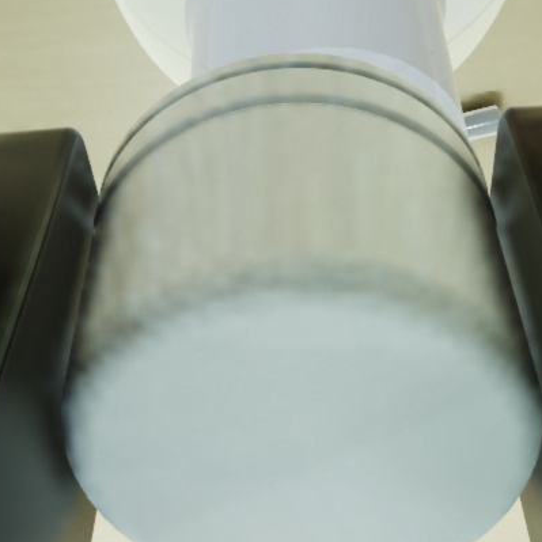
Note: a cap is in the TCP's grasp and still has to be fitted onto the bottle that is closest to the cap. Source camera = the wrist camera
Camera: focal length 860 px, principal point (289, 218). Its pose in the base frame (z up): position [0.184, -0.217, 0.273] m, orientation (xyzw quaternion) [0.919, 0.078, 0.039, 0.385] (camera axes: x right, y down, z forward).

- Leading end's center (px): (291, 225)
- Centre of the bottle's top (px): (328, 165)
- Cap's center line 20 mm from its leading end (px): (292, 411)
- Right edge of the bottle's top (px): (471, 159)
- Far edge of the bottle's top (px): (330, 260)
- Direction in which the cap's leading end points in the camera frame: [0.00, -0.58, 0.81]
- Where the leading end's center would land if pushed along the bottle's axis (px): (290, 164)

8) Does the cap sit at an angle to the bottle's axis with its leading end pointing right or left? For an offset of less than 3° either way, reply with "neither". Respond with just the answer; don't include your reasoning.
neither

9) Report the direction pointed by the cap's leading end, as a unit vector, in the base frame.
[0.04, -0.17, -0.98]

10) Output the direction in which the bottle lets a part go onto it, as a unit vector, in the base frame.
[0.00, 0.00, -1.00]

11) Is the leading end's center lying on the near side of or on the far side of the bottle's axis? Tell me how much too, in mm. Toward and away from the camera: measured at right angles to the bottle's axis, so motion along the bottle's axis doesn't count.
Near side, 0.4 mm

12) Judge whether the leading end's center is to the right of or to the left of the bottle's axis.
Left

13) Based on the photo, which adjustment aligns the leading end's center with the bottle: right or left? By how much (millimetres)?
Right, 3.3 mm

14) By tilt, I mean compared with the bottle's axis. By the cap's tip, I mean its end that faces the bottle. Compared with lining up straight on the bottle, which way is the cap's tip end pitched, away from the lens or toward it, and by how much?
Away from the lens, 10.1°

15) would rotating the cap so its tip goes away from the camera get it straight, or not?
no

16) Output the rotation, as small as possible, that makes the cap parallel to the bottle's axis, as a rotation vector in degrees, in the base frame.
[10, 2, 0]
